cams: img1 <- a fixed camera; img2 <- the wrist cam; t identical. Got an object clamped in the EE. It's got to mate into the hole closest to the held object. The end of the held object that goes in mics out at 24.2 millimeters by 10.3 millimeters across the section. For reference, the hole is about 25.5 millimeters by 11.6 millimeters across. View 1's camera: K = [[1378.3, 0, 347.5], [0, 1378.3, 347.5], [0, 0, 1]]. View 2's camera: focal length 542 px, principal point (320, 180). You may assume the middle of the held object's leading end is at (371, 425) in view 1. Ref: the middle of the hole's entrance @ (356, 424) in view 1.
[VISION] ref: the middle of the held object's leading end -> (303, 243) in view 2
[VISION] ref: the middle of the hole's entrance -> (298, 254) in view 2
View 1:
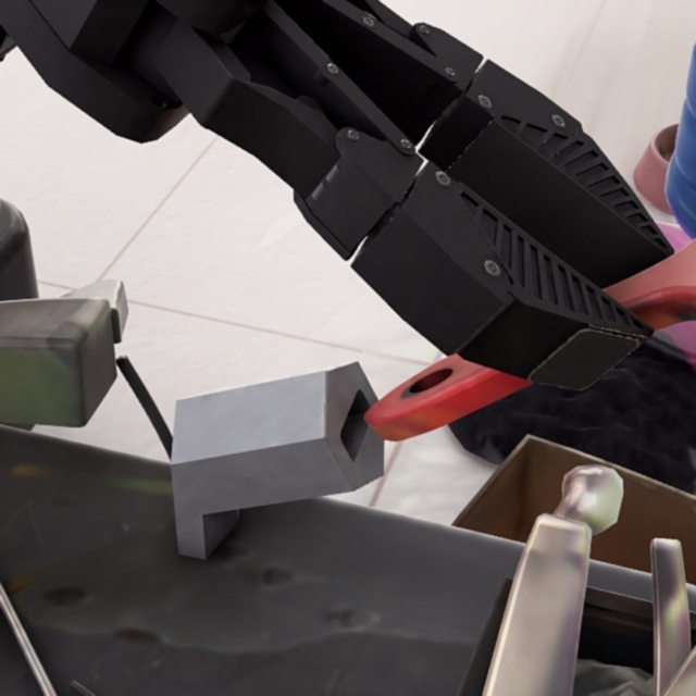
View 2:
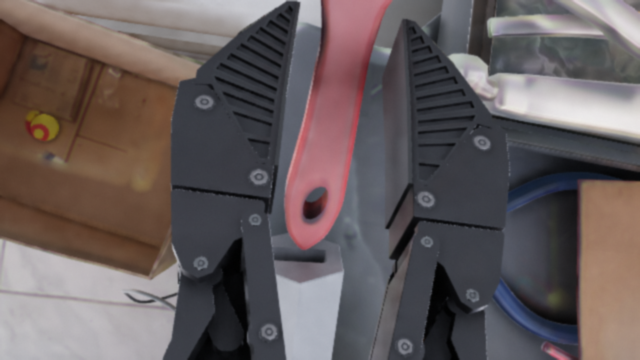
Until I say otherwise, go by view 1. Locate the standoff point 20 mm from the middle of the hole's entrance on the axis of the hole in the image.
(412, 414)

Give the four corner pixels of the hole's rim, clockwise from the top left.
(359, 385), (373, 412), (353, 463), (338, 436)

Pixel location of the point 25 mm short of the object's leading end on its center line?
(429, 398)

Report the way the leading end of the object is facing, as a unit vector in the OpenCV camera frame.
[-0.70, 0.37, 0.61]

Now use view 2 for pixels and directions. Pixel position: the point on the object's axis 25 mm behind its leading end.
(312, 203)

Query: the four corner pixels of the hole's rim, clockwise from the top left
(270, 246), (325, 249), (327, 263), (270, 260)

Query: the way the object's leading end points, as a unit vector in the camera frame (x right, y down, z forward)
[-0.17, 0.75, 0.64]

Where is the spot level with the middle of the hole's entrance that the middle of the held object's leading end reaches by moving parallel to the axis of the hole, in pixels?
(302, 254)

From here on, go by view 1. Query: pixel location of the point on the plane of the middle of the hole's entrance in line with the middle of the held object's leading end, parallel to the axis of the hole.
(355, 428)

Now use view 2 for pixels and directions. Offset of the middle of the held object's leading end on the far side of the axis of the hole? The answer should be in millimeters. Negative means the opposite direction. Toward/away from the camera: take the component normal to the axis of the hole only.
0

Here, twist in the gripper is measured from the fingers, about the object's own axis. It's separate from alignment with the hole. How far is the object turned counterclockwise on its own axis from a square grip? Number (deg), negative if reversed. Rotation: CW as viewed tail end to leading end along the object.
0

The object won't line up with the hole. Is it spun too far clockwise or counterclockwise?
It's spun 2° too far clockwise.

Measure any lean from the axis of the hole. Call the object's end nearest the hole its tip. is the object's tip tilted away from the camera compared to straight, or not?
yes

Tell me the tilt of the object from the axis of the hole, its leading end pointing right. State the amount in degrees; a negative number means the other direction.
-4

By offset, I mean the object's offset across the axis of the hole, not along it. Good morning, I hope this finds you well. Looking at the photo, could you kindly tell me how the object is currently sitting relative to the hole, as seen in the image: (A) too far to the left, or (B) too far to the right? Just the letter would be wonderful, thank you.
B

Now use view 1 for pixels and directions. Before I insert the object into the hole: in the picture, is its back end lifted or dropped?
Lifted

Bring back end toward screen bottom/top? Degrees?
Toward screen bottom, 12°

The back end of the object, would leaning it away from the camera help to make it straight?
Yes

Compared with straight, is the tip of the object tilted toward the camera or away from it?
The tip is tilted 12° away from the camera.

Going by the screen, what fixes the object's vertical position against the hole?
Bring it higher

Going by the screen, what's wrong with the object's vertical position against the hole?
It's low
